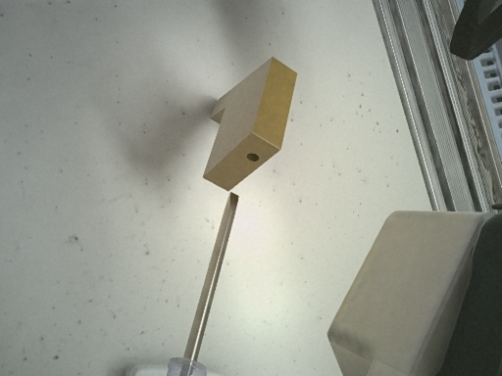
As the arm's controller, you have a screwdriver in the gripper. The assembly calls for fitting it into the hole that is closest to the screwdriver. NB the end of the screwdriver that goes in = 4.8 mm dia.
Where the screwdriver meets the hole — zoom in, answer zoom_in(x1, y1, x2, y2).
zoom_in(160, 150, 310, 300)
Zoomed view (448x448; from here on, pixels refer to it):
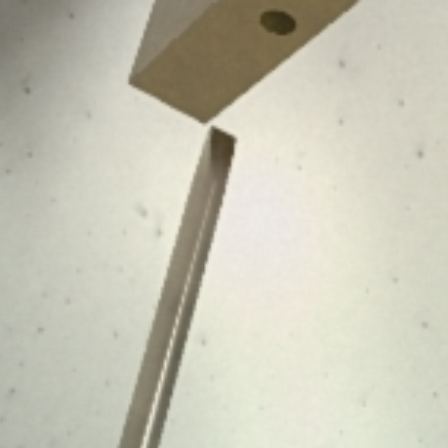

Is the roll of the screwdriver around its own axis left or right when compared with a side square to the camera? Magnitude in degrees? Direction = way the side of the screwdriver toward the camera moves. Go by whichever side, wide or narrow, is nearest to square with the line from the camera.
Hard to tell from this view: probably between 11° right and 45° right. I'd look again from closer, or from another side.

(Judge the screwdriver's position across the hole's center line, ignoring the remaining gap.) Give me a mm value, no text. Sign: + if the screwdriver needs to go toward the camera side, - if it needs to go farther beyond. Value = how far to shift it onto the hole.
2.1
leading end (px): (223, 132)
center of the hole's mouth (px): (278, 22)
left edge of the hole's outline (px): (259, 17)
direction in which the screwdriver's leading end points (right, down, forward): [0.20, -0.80, 0.57]
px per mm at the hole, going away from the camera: 4.2
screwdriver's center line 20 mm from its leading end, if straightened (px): (190, 252)
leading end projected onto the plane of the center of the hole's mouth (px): (252, 24)
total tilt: 0°
